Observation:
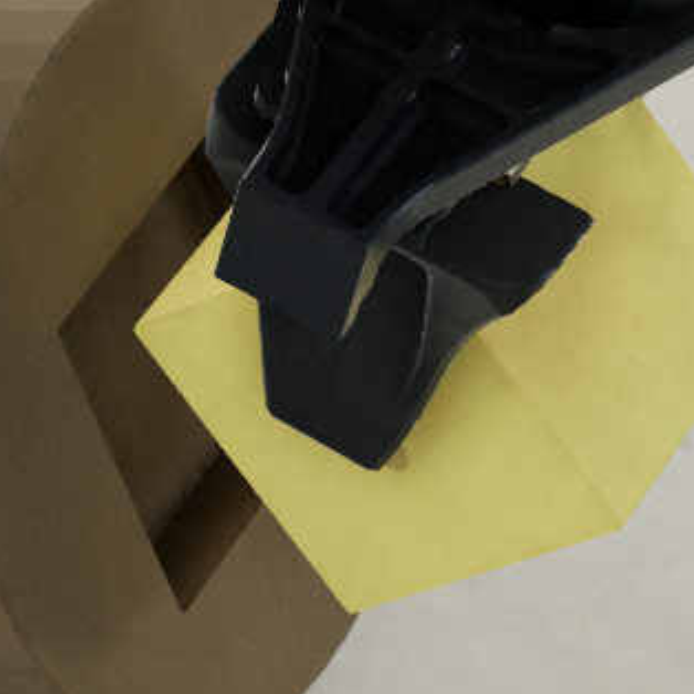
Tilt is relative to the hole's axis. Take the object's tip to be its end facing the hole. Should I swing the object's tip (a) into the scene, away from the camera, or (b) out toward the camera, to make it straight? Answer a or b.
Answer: b

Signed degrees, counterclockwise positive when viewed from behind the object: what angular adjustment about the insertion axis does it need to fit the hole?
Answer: +3

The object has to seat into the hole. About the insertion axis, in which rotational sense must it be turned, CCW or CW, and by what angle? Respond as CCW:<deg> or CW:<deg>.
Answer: CCW:3

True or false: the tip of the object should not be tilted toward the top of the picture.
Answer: False

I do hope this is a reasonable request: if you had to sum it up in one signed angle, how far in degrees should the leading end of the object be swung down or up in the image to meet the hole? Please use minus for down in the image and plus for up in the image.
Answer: +17°
